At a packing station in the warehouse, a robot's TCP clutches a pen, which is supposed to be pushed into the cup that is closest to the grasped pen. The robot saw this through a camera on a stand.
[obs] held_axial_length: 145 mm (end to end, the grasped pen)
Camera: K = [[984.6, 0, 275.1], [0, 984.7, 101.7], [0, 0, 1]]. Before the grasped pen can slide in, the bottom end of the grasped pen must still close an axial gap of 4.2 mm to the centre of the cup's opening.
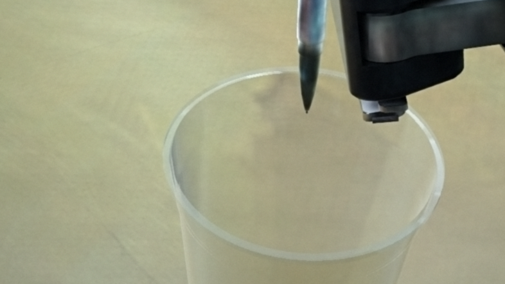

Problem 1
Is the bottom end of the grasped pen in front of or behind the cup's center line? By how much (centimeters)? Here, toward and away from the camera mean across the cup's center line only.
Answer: 1.53 cm behind
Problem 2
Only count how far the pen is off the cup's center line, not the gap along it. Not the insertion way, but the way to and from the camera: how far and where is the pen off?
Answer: 15.3 mm too far from the camera
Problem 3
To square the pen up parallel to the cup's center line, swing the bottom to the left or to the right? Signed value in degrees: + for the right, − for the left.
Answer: -2
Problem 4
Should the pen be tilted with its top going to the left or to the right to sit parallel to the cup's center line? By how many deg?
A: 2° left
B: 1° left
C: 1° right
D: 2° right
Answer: D
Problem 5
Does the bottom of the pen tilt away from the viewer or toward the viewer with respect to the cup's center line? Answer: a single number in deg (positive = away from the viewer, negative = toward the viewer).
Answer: -3
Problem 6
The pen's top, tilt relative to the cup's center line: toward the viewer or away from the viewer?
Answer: Away
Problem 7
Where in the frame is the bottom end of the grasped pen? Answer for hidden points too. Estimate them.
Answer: (306, 112)
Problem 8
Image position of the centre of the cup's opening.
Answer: (304, 153)
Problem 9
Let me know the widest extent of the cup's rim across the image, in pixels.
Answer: 265
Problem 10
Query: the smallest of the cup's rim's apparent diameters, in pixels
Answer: 180
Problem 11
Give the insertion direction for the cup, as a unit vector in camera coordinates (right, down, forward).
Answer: [-0.06, 0.76, 0.65]
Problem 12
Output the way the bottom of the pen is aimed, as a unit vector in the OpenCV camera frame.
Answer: [-0.03, 0.79, 0.61]
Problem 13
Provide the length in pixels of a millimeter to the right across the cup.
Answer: 3.1
